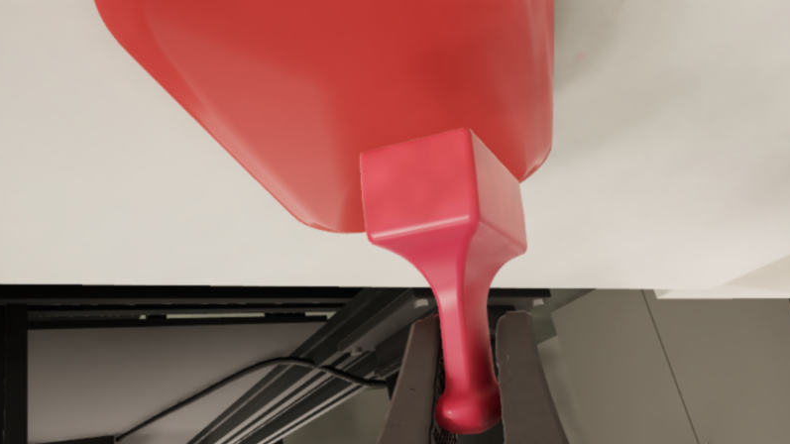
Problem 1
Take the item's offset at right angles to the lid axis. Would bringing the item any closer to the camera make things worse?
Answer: Yes

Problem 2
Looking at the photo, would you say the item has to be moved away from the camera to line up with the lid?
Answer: Yes

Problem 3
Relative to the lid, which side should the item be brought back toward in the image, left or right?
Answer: Left

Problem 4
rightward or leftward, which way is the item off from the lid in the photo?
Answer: rightward

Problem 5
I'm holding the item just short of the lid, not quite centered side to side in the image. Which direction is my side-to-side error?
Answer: Rightward.

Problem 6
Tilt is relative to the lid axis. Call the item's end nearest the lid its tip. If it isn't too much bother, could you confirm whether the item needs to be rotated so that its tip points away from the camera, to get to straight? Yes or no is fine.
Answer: Yes

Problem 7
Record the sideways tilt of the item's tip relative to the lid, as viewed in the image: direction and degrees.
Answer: Right, 8°
